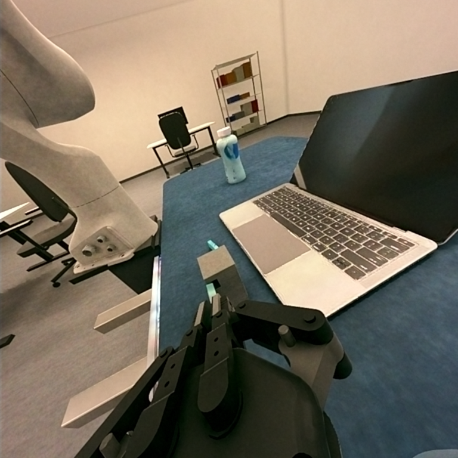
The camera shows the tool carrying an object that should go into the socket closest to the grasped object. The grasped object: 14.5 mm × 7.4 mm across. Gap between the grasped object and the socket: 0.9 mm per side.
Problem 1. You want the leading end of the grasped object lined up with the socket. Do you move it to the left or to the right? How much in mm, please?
7.1 mm right
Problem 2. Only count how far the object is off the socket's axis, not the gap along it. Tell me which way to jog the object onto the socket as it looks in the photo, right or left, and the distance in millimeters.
Right, 7.1 millimeters
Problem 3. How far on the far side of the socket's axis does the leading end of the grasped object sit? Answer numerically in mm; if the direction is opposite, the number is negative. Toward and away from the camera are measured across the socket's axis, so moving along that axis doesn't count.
1.0
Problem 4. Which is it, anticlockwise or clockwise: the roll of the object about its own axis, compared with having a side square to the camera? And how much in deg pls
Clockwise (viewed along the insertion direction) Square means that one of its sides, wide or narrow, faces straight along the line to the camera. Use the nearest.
Can't tell exactly from this view: somewhere between 27.0 degrees clockwise and 3.0 degrees anticlockwise. I'd look again from closer, or from another side.
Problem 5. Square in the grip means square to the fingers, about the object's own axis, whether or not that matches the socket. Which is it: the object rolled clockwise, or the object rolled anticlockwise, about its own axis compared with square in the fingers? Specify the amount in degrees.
Can't tell exactly from this view: somewhere between 41.0 degrees clockwise and 11.0 degrees clockwise. A closer look or another angle would help.
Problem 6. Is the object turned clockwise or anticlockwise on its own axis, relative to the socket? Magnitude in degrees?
Can't tell exactly from this view: probably between 37.0 degrees clockwise and 7.0 degrees clockwise. A closer look or another angle would help.
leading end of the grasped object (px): [210, 288]
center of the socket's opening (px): [215, 284]
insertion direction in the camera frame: [-0.36, -0.49, 0.79]
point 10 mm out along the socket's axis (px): [218, 291]
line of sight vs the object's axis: 51.1 degrees
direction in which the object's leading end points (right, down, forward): [-0.33, -0.48, 0.81]
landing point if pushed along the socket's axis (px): [209, 287]
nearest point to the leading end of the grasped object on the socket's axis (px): [215, 285]
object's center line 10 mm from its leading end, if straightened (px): [212, 295]
